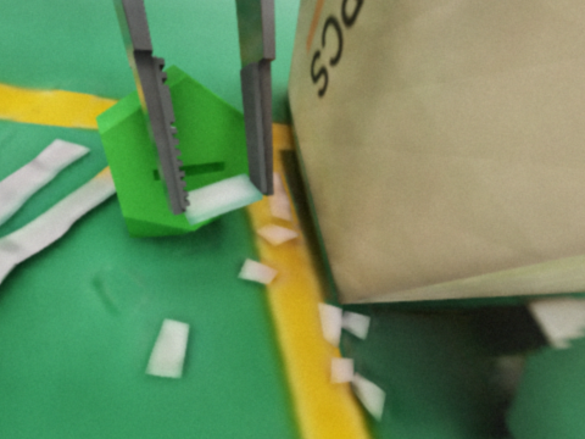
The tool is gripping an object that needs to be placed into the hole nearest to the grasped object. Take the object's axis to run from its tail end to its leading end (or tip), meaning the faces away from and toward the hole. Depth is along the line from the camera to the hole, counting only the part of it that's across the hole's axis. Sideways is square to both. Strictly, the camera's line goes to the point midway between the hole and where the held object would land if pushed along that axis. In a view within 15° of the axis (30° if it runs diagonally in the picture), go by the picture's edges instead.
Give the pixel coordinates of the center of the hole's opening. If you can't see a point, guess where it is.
(191, 170)
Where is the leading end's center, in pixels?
(212, 185)
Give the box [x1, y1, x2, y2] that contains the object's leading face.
[175, 172, 245, 199]
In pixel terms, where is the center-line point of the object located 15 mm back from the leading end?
(224, 202)
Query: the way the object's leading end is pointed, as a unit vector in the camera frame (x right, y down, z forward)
[-0.47, -0.65, 0.60]
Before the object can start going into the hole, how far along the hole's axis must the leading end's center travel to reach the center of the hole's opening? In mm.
21.9 mm
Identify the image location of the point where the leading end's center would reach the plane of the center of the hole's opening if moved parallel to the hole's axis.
(197, 166)
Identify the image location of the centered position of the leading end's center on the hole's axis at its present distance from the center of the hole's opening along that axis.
(205, 190)
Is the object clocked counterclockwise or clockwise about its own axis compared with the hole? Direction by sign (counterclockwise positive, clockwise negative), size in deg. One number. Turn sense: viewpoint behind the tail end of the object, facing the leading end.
9
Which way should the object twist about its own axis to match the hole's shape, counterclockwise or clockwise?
clockwise
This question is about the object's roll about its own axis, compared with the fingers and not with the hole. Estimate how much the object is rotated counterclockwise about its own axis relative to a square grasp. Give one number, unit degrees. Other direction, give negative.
9
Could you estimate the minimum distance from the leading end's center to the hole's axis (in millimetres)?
4.2
